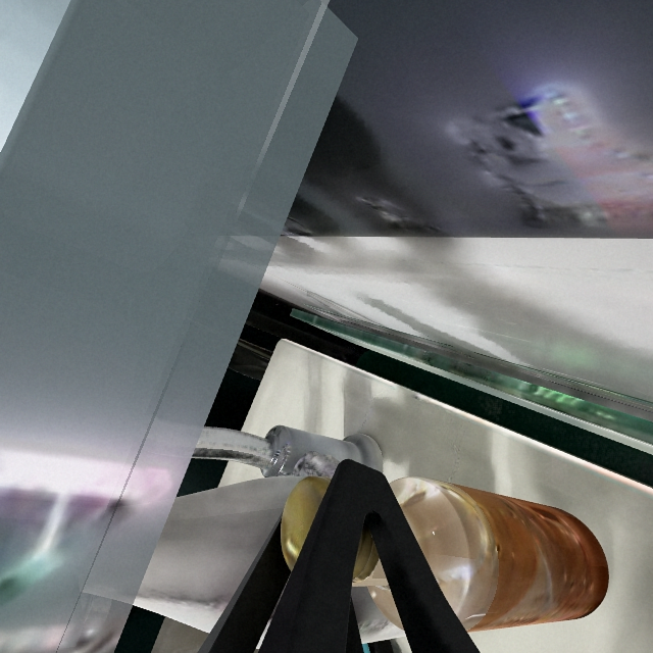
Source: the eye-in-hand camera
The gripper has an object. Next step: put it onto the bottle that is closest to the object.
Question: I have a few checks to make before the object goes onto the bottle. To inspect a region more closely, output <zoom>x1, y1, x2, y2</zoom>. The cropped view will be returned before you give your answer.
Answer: <zoom>270, 430, 470, 630</zoom>
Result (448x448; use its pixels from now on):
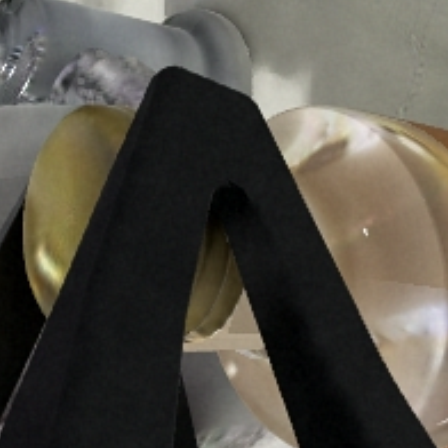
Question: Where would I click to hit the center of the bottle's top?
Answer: (189, 260)
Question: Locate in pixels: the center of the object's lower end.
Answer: (186, 224)
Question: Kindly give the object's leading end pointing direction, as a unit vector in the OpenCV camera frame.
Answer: [0.81, 0.31, 0.50]
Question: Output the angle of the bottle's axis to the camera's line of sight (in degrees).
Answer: 45.9
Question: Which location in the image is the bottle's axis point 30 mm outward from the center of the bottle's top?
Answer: (4, 249)
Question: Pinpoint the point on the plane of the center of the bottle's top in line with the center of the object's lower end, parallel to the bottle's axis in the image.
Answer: (216, 227)
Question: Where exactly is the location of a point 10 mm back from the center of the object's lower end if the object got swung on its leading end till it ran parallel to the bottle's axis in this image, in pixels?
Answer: (128, 219)
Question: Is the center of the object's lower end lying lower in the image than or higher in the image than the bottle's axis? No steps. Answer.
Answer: higher
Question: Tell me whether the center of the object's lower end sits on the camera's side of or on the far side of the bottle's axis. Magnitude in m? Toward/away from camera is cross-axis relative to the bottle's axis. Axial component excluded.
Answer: 0.0050 m to the camera's side
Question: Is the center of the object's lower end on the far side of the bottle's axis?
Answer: no
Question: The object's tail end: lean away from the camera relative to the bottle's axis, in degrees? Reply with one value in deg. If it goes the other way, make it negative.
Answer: 4.6
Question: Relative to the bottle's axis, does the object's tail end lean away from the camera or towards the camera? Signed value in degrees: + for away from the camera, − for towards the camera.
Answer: 4.6
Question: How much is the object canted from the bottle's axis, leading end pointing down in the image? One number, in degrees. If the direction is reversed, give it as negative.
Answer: 0.0
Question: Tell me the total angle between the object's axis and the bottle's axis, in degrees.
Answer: 4.6
